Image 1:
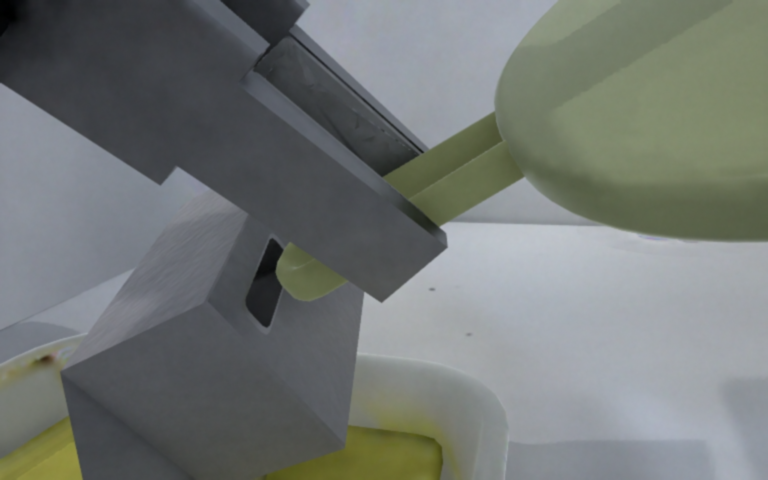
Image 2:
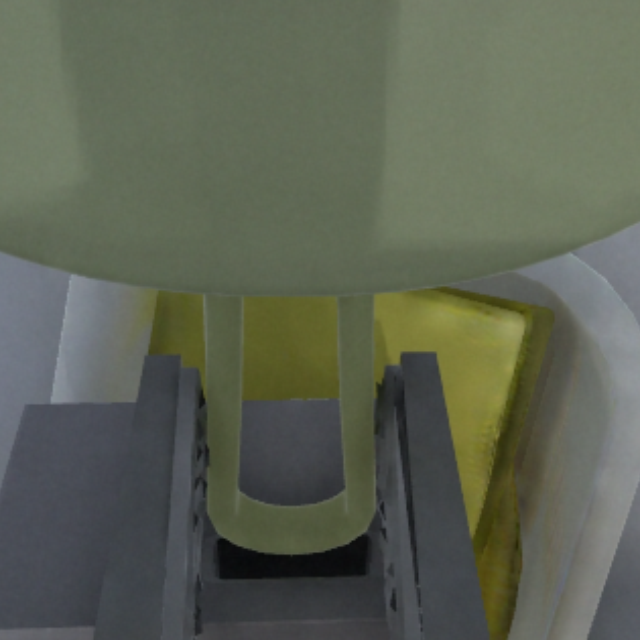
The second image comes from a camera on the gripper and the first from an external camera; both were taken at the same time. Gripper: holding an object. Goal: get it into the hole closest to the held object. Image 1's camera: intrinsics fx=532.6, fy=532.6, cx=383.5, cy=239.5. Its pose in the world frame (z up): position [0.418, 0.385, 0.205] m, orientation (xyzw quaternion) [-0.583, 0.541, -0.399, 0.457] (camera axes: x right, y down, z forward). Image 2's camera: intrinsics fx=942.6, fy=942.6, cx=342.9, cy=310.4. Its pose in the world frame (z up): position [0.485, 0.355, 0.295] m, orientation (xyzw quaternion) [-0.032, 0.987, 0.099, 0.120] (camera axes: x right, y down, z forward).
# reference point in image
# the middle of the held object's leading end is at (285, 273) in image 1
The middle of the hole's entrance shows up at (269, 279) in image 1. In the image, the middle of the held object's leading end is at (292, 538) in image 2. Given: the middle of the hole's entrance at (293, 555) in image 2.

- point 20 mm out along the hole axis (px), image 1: (348, 242)
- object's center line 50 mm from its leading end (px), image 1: (495, 149)
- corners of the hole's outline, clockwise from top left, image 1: (271, 235), (291, 259), (267, 331), (243, 304)
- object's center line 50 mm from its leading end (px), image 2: (288, 292)
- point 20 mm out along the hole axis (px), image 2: (293, 466)
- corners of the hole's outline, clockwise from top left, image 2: (213, 536), (371, 532), (375, 575), (211, 580)
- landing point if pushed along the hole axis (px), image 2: (292, 554)
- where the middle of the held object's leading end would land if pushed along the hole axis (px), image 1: (270, 280)
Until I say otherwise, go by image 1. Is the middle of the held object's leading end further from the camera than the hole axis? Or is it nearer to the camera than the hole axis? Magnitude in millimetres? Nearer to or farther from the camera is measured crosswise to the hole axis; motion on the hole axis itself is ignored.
further, 0.2 mm
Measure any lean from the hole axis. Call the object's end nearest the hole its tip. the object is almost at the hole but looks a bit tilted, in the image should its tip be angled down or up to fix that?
its tip should be angled up.
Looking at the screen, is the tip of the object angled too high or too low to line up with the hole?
Too low
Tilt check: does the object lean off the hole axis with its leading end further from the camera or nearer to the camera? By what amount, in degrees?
further, 2°
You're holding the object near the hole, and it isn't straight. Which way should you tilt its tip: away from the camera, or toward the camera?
toward
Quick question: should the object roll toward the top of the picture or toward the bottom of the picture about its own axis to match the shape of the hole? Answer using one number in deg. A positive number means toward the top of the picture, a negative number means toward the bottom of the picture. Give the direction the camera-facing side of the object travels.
-1
